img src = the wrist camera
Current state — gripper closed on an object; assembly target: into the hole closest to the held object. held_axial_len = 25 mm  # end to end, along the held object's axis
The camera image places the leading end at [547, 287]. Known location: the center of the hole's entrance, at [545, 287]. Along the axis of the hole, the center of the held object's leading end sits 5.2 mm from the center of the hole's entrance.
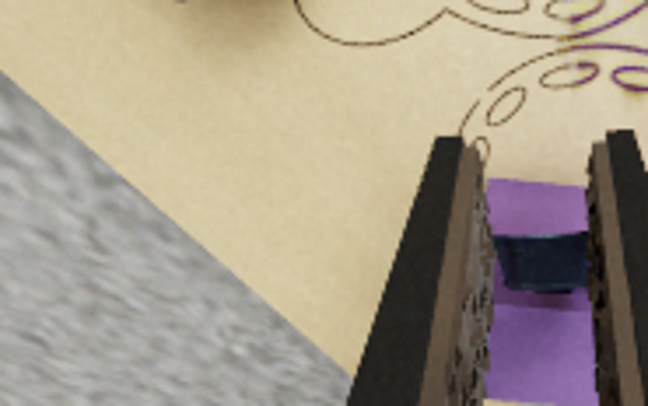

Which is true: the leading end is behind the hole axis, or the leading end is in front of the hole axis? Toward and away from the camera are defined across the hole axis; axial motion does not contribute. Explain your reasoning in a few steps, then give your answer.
Leading end at [547, 287], hole at [545, 287]
Gap along the axis ≈ 5.2 mm
Pushed straight in, it lands at [544, 304]
Its miss has a component of 17.5 px toward the viewer
Scale that way ≈ 3.67 px/mm
Offset = 17.5 / 3.67 = 4.8 mm
Final answer: In front
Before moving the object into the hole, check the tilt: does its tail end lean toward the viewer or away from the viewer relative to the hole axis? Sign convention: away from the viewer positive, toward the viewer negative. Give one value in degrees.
-24
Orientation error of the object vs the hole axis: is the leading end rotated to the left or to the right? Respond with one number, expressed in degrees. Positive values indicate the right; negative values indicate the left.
7
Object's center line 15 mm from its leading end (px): [543, 258]
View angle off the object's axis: 20 deg
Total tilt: 25 deg
